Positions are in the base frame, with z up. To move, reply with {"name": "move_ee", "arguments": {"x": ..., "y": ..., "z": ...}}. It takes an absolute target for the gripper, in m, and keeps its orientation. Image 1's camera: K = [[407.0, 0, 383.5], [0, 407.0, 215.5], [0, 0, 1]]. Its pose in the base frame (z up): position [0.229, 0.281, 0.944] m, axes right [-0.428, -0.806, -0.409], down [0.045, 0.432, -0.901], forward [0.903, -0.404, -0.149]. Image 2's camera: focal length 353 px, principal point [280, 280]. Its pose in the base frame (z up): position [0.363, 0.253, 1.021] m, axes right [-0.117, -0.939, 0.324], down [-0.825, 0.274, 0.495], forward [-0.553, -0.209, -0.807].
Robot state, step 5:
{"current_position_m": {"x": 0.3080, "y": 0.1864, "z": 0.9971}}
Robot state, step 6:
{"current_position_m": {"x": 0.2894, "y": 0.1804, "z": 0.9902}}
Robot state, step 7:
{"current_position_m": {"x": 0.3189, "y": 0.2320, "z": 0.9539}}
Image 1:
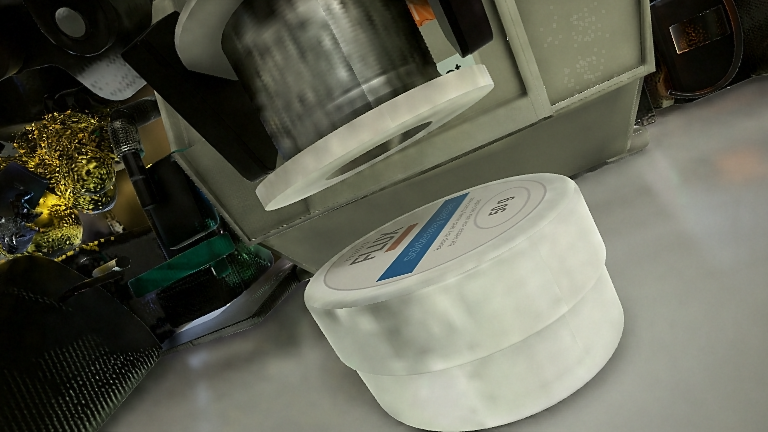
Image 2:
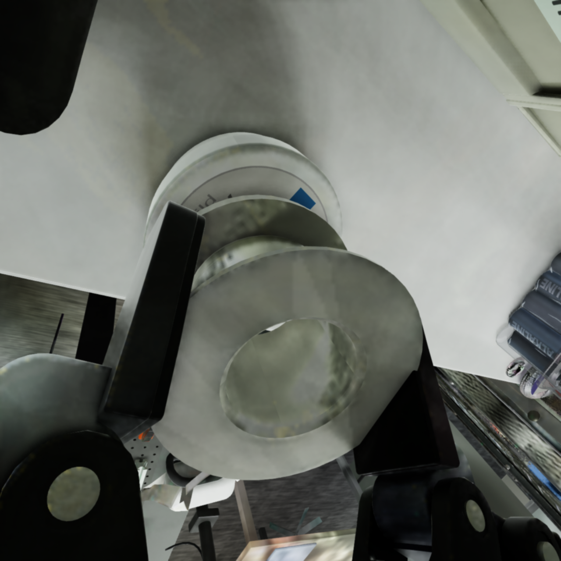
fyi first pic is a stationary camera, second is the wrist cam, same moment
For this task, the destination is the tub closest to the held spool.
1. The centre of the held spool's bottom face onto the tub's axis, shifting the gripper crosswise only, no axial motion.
{"name": "move_ee", "arguments": {"x": 0.3202, "y": 0.2274, "z": 0.9539}}
